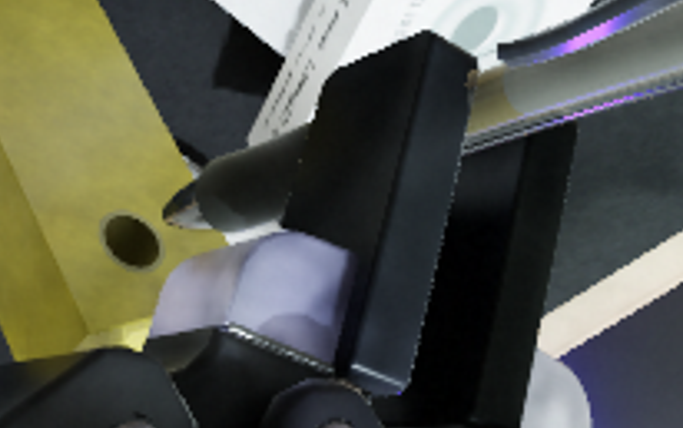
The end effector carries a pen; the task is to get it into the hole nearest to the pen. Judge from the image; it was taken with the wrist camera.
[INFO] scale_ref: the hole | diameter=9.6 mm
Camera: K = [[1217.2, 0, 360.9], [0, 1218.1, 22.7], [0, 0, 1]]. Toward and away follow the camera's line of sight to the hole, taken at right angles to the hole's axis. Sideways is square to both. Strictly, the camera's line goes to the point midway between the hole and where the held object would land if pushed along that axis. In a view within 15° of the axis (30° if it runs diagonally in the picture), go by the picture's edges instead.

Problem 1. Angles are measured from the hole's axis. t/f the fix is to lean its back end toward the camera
false

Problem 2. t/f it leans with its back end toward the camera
true

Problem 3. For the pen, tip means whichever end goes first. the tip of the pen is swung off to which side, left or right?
left

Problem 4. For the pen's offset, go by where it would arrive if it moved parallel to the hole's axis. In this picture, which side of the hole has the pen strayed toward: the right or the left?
It has strayed toward the right.

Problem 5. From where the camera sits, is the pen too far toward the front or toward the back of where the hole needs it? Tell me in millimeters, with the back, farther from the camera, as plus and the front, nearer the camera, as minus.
+3 mm

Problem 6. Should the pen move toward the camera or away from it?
toward
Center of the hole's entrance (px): (132, 241)
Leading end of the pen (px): (172, 214)
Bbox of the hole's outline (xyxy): [104, 215, 159, 267]
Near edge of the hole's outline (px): (117, 258)
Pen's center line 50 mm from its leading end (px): (355, 151)
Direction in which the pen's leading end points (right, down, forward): [-0.58, 0.28, 0.77]
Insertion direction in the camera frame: [-0.58, 0.65, 0.49]
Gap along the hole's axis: 7 mm
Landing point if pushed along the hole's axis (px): (151, 238)
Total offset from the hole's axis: 4 mm
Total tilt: 27°
